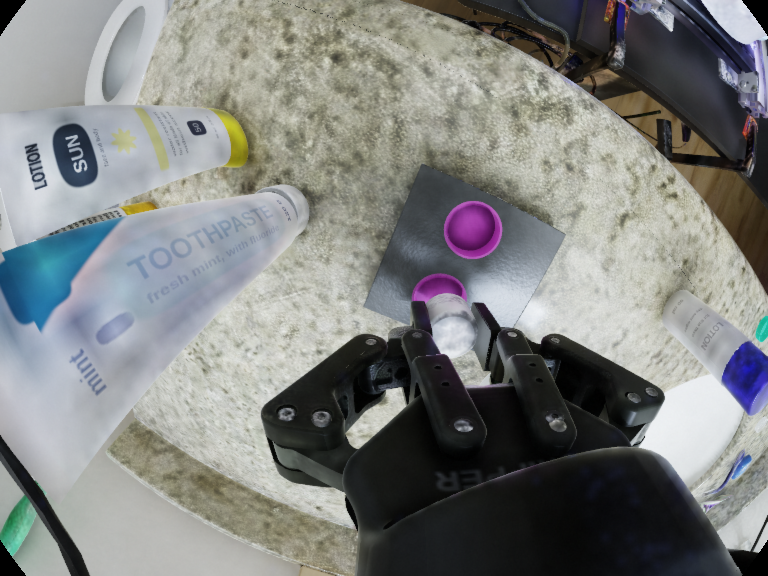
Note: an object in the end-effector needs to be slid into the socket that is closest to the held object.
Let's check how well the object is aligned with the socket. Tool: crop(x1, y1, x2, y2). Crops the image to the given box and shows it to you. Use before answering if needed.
crop(380, 260, 490, 370)
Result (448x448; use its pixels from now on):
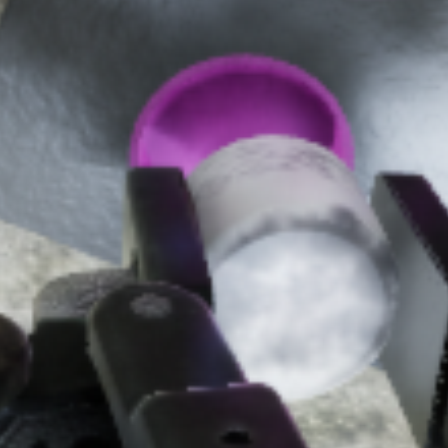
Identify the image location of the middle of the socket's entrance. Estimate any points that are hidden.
[241, 161]
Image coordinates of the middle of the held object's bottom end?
[267, 231]
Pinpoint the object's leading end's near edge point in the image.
[258, 136]
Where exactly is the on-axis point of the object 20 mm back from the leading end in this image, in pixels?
[291, 304]
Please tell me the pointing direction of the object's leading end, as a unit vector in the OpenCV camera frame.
[0.02, -0.37, 0.93]
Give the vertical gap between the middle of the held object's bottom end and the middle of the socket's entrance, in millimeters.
16.3 mm
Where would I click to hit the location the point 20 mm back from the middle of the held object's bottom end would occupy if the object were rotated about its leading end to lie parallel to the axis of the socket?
[274, 306]
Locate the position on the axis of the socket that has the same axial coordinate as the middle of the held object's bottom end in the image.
[245, 211]
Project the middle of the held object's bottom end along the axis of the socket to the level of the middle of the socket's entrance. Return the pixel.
[261, 180]
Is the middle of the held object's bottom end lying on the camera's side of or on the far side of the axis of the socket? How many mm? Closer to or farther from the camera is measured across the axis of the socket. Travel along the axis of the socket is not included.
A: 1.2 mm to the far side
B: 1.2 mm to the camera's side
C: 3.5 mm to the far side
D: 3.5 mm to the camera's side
C
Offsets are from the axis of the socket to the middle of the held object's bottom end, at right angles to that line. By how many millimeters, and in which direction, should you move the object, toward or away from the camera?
3.5 mm toward the camera
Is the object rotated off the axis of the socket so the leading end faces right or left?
Left
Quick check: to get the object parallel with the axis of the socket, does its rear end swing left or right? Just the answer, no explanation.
Left
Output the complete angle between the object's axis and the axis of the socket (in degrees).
6 degrees
